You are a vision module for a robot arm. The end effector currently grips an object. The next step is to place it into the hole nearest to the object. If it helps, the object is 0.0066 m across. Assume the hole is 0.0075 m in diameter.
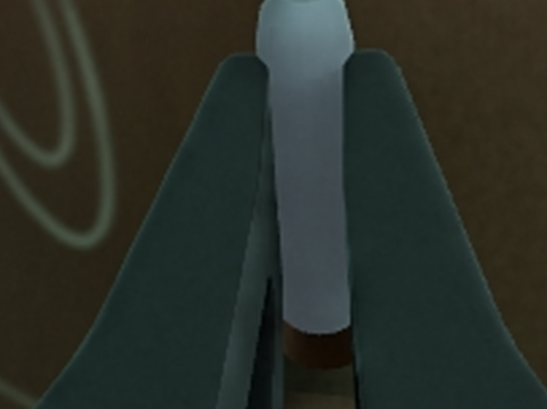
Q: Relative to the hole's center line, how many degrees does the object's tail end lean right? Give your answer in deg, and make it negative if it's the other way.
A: 0

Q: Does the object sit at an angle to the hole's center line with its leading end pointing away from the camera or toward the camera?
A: toward

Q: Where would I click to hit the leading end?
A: (321, 309)

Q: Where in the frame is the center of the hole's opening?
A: (325, 332)

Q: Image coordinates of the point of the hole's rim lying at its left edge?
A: (276, 334)

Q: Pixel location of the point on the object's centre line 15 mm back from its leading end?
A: (311, 147)

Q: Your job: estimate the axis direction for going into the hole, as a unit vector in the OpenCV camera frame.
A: [0.08, 0.77, 0.63]

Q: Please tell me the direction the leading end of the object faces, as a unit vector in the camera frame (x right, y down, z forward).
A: [0.08, 0.85, 0.53]

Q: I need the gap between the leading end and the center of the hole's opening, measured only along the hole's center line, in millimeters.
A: 2.4 mm

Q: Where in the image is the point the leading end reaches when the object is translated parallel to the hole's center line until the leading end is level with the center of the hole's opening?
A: (322, 330)
